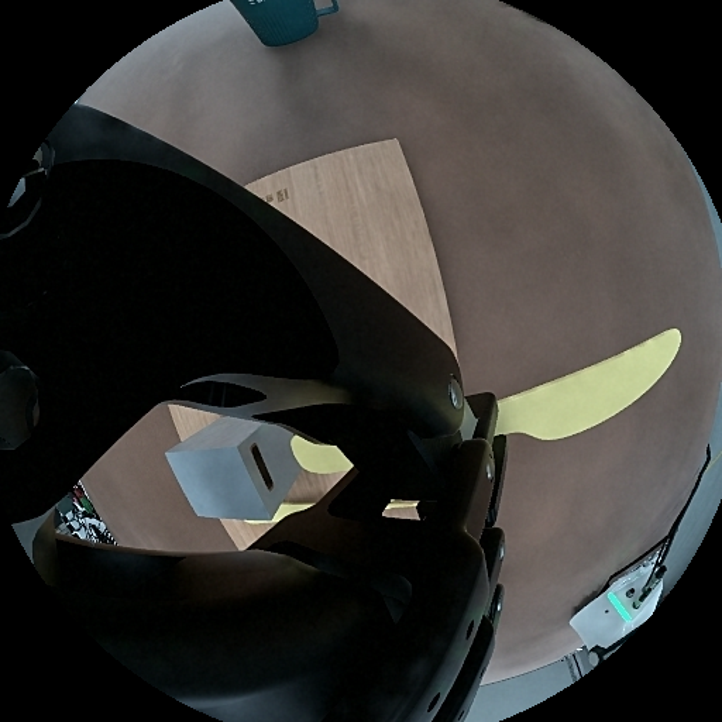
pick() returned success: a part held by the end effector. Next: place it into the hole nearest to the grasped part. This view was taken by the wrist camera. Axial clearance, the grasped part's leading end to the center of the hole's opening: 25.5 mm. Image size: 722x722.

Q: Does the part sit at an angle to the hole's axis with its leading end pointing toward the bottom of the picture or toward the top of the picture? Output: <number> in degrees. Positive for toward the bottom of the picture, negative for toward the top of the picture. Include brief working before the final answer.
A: Leading end at x=295, y=455
50 mm back along its center line: x=393, y=439
If it were straight, that would be at x=400, y=437
The difference has a component of 1.4 px toward the bottom of the picture
At about 2.42 px/mm, that's 1.4 / 2.42 = 0.6 mm
Its back end leans asin(0.6 / 50) = 1° that way, so its leading end points toward the top of the picture
So: -1
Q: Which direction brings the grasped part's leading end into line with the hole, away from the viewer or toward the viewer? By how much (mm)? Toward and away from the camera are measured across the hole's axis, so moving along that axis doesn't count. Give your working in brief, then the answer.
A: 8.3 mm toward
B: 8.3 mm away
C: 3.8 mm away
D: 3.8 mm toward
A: Leading end at x=295, y=455, hole at x=262, y=467
Gap along the axis ≈ 25.5 mm
Pushed straight in, it lands at x=252, y=459
Its miss has a component of 8.7 px toward the viewer
Scale that way ≈ 1.05 px/mm
Offset = 8.7 / 1.05 = 8.3 mm
So: B
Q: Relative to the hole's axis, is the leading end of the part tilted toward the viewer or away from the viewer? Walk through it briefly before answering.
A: If it were straight, the part would be seen about 63° from end-on
It's seen about 48° from end-on
Its back end leans 63 - 48 = 15° toward the viewer, so its leading end points away from the viewer
So: away
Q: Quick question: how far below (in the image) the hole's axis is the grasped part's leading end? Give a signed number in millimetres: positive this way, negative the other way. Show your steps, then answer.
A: Leading end at x=295, y=455, hole at x=262, y=467
Gap along the axis ≈ 25.5 mm
Pushed straight in, it lands at x=252, y=459
Its miss has a component of 9.0 px toward the top of the picture
Scale that way ≈ 1.87 px/mm
Offset = 9.0 / 1.87 = 4.8 mm
So: -4.8
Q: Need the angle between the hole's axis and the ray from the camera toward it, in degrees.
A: 56°
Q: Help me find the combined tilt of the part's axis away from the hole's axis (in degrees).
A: 16°
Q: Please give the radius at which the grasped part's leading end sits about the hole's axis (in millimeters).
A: 9.6 mm
